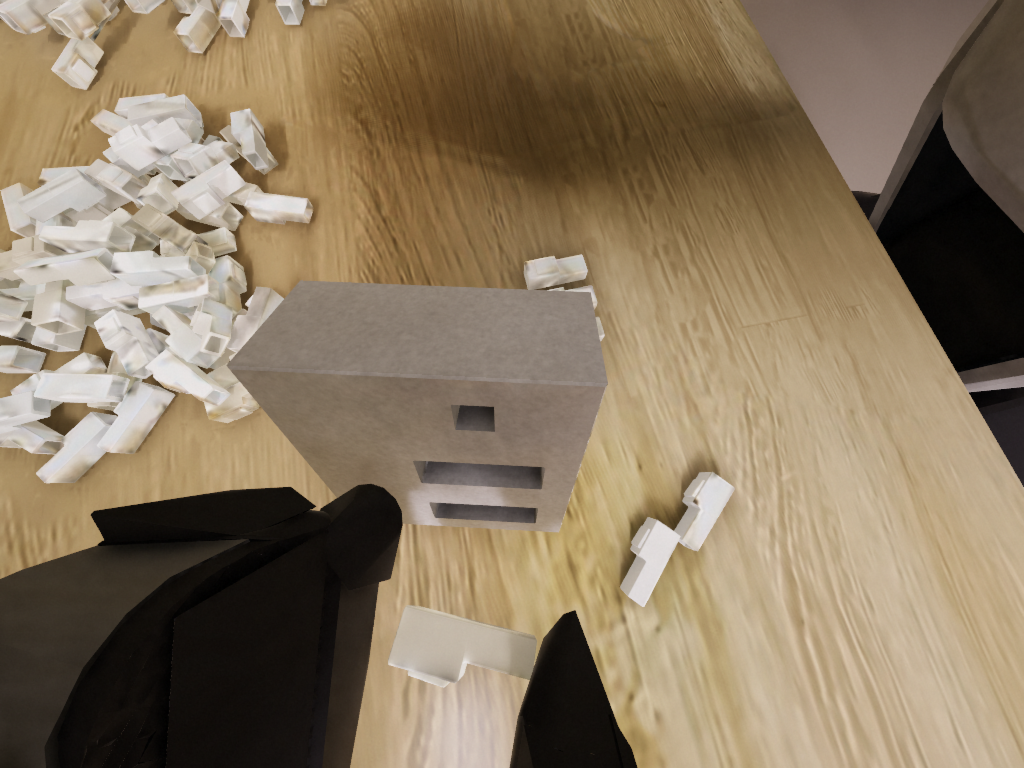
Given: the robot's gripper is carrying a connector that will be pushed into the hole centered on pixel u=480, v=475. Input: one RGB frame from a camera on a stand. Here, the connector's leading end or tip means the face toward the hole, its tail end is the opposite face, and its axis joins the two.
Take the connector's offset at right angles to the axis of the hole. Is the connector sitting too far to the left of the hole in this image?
No
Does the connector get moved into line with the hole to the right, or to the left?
left
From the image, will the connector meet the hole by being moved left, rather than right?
Yes
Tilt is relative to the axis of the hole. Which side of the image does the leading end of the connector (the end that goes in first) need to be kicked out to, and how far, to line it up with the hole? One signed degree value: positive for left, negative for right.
8°
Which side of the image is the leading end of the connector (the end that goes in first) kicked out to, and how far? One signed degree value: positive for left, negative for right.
-8°
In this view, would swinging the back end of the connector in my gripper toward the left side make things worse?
Yes
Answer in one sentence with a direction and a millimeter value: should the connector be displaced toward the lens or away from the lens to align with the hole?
It should be displaced 15 mm toward the lens.
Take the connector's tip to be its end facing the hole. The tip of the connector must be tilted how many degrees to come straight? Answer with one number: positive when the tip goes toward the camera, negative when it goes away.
-10°
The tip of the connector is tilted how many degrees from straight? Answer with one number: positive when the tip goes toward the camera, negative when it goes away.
+10°
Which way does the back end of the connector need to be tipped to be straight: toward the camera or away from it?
The back end needs to be tipped toward the camera.
